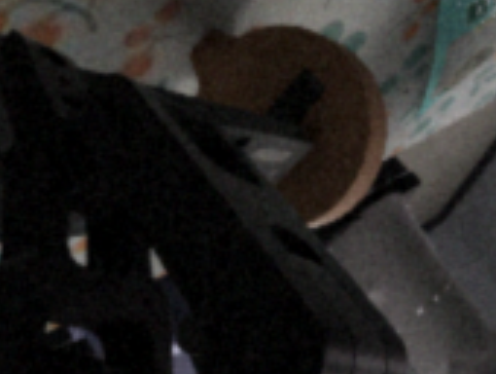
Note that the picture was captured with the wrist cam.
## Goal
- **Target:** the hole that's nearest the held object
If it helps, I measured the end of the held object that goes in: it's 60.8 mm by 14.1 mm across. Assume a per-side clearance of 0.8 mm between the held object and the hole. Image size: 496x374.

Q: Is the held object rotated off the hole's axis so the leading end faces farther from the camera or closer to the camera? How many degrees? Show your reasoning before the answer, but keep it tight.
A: If it were straight, the held object would be seen about 30° from end-on
It's seen about 21° from end-on
Its tail end leans 30 - 21 = 9° closer to the camera, so its leading end points farther from the camera
Answer: 9 deg farther
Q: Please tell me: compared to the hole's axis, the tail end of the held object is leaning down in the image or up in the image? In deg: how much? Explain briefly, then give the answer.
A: Leading end at [265, 174]
10 mm back along its center line: [258, 173]
If it were straight, that would be at [256, 173]
The difference has a component of 0.3 px up in the image
At about 1.99 px/mm, that's 0.3 / 1.99 = 0.2 mm
Its tail end leans asin(0.2 / 10) = 1° that way, so its leading end points down in the image
Answer: 1 deg up
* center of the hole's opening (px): [273, 126]
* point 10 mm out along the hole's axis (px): [263, 125]
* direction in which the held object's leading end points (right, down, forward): [0.56, 0.01, 0.83]
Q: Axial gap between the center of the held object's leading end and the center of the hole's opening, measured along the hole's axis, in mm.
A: Can't tell exactly from this far: roughly 0 to 24 mm. A closer look would help.
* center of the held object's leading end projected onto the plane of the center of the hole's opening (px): [270, 174]
